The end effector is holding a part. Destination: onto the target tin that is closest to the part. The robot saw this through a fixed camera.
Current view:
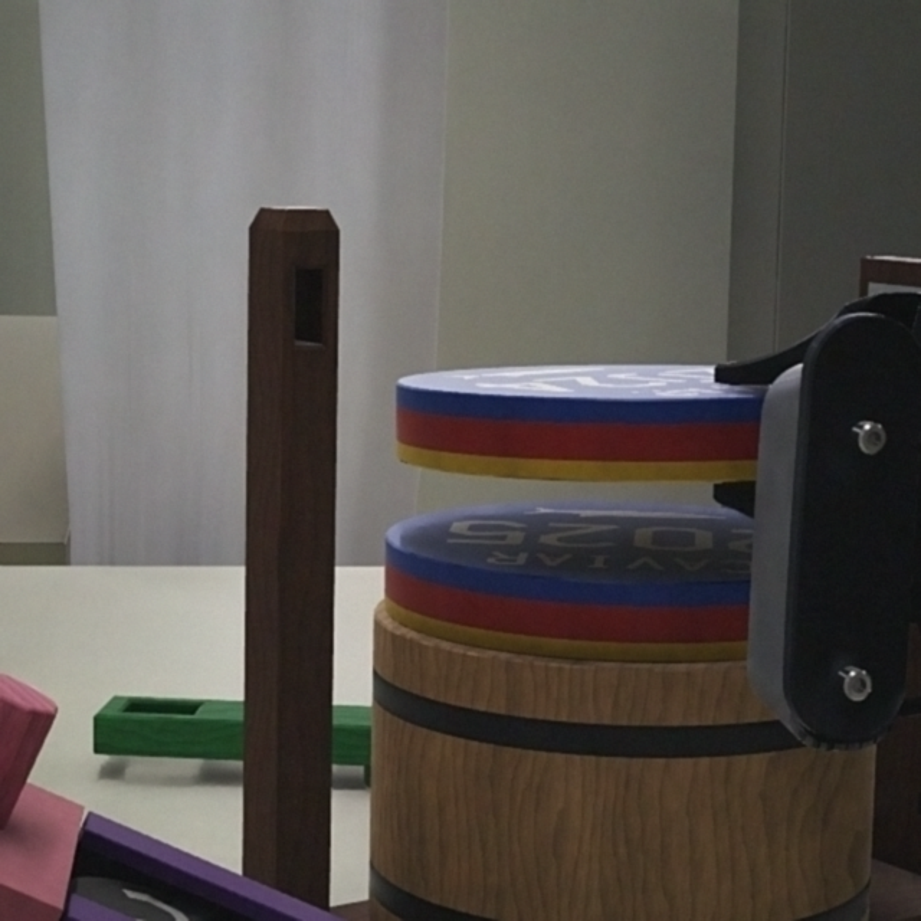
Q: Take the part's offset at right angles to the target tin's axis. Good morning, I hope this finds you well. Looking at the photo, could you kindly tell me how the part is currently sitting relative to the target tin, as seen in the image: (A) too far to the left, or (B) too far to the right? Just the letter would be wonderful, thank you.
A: B

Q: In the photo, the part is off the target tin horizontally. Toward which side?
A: The right side

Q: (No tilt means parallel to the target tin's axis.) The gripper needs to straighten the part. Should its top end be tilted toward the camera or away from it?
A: toward

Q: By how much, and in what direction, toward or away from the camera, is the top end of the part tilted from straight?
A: 2° away from the camera

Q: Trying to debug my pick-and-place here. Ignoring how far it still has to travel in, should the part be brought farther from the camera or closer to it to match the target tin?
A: Farther

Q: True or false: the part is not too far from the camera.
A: True

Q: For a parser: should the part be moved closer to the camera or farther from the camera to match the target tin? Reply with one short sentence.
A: It should be moved farther from the camera.

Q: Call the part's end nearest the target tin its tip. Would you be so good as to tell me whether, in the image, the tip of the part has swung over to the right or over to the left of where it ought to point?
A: It has swung 2° over to the right.

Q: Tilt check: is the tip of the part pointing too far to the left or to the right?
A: right
